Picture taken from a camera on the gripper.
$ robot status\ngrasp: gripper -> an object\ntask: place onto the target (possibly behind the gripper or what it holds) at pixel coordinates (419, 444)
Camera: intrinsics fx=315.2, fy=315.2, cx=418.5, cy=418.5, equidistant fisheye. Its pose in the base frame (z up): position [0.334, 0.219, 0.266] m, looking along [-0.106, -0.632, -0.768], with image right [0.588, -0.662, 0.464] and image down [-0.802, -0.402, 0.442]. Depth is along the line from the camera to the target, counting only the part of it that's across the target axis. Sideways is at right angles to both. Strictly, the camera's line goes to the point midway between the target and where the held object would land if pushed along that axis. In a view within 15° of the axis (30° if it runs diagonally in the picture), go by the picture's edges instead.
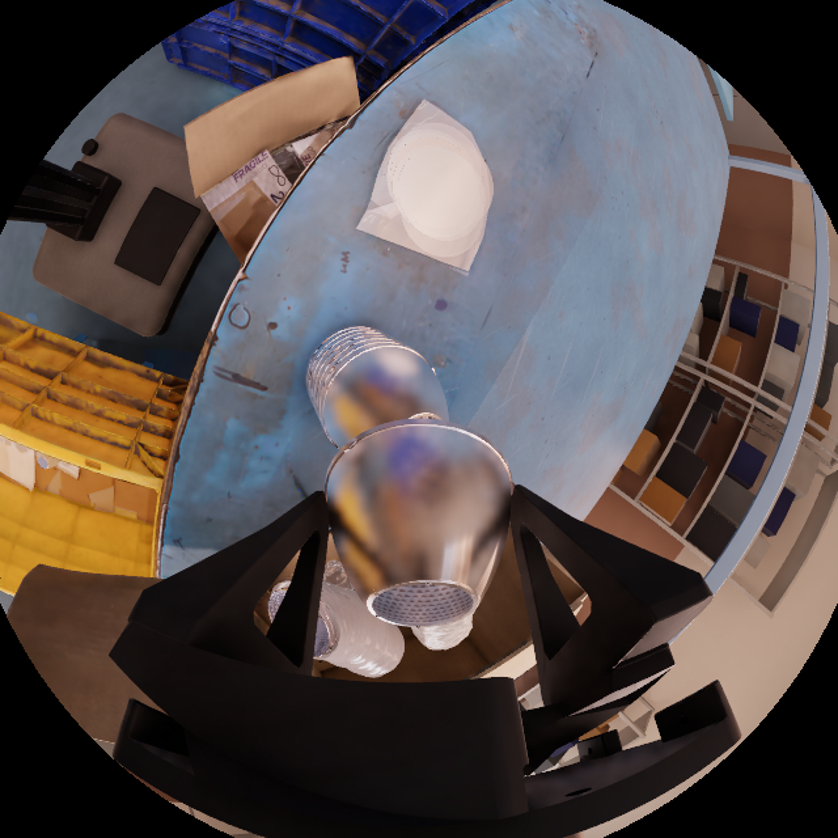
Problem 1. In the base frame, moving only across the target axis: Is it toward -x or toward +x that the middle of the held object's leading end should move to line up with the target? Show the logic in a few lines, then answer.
Move to the right ≈ 14.5 mm, along [0.95, -0.32, 0.00]
Move away from the viewer ≈ 4.9 mm, along [-0.32, -0.95, 0.00]
x: 14.5 × 0.95 + 4.9 × -0.32 = 12.2 mm
=> +x
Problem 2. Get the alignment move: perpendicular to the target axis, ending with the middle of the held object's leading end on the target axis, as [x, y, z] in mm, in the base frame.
[12.1, -9.3, 0.0]
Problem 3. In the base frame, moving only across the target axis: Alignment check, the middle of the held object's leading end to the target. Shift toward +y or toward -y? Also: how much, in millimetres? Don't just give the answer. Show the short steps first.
Move to the right ≈ 14.5 mm, along [0.95, -0.32, 0.00]
Move away from the viewer ≈ 4.9 mm, along [-0.32, -0.95, 0.00]
y: 14.5 × -0.32 + 4.9 × -0.95 = -9.3 mm
=> 9.3 mm -y
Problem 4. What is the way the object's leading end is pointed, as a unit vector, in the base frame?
[0.30, -0.33, -0.90]
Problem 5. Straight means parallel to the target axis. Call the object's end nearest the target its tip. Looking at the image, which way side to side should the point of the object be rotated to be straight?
Left
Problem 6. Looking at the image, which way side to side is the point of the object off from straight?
Right
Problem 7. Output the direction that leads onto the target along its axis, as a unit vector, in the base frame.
[0.00, 0.00, -1.00]
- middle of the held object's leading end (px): [419, 499]
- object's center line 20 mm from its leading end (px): [420, 541]
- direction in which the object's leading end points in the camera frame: [-0.02, -0.51, 0.86]
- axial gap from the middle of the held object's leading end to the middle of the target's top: 28.4 mm
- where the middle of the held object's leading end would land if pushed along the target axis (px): [389, 459]
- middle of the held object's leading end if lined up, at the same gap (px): [453, 481]
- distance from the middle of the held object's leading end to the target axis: 15.3 mm
